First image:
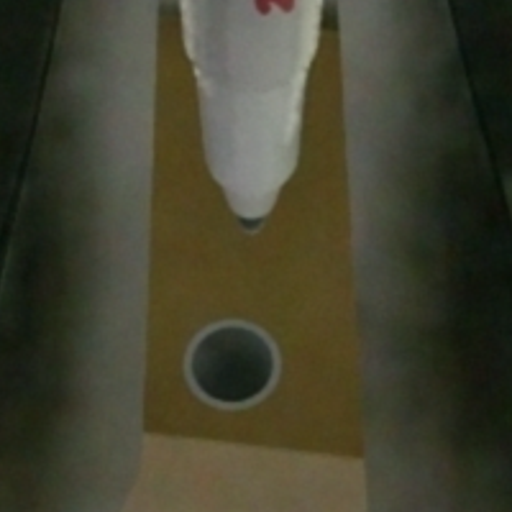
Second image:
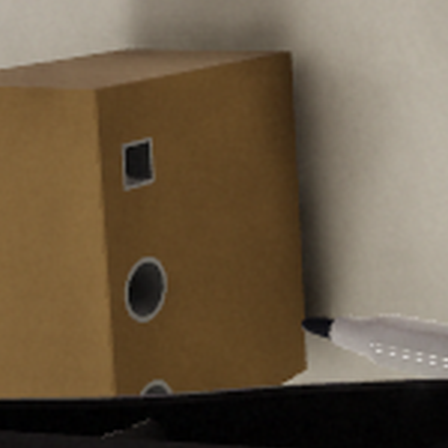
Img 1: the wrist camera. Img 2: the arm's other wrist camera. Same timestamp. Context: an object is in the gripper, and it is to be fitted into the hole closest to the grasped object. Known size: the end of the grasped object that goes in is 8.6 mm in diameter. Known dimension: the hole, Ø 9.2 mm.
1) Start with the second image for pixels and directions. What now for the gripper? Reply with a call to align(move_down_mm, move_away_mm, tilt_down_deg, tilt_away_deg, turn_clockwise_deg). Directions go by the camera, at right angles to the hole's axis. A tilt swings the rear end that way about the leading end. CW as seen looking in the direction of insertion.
align(-2.4, -1.3, -4, 5, 0)
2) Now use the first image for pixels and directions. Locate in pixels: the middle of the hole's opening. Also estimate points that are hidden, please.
(232, 363)
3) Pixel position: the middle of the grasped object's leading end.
(251, 227)
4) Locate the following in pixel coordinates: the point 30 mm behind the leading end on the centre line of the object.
(251, 74)
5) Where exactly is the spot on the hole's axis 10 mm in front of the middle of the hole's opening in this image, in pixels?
(229, 324)
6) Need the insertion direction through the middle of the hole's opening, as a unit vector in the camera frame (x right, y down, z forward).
[0.04, 0.58, 0.82]
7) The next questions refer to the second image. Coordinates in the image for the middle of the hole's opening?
(146, 289)
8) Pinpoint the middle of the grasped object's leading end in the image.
(302, 322)
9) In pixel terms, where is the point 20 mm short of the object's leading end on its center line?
(406, 344)
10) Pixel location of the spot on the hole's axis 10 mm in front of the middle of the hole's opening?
(193, 295)
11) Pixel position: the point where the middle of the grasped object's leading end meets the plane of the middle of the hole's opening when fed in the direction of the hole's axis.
(148, 304)
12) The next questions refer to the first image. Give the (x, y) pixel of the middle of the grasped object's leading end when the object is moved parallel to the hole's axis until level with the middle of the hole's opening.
(256, 363)
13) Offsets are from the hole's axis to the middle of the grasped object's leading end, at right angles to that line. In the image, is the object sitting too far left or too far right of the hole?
Right
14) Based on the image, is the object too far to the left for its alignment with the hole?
No
